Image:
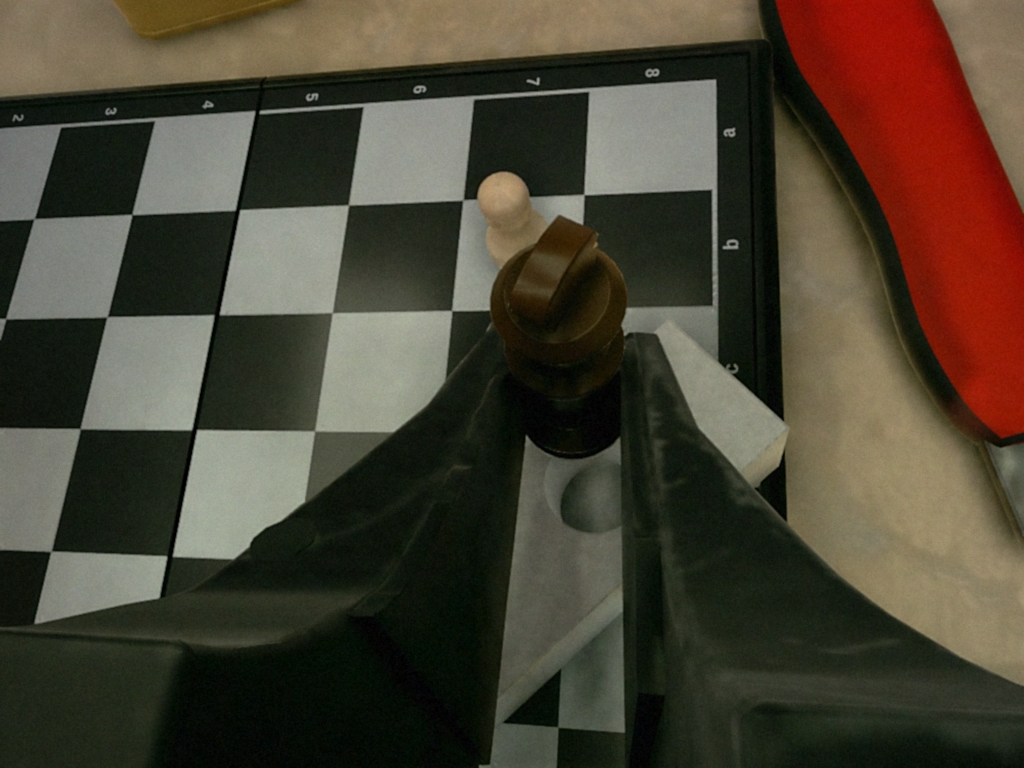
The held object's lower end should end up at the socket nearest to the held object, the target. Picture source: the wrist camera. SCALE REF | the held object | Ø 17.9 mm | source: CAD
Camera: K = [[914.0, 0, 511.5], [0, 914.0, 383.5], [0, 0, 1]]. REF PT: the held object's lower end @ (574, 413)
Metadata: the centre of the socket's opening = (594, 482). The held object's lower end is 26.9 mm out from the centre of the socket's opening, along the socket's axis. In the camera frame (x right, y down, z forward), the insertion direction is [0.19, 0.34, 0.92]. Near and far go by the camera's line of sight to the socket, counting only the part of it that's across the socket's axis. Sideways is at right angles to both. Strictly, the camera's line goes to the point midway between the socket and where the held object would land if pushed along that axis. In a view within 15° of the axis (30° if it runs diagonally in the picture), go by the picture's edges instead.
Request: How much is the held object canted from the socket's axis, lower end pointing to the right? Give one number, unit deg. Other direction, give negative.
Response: -4.5

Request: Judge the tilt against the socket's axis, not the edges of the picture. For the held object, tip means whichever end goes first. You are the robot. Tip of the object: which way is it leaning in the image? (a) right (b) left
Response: b

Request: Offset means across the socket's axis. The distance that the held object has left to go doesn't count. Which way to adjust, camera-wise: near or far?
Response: Near.
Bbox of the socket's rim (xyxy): [544, 434, 645, 532]
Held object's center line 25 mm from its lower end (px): (566, 357)
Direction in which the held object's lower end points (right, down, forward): [0.11, 0.35, 0.93]
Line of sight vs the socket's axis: 15.3°
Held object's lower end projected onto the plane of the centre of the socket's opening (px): (591, 456)
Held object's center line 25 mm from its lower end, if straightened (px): (551, 358)
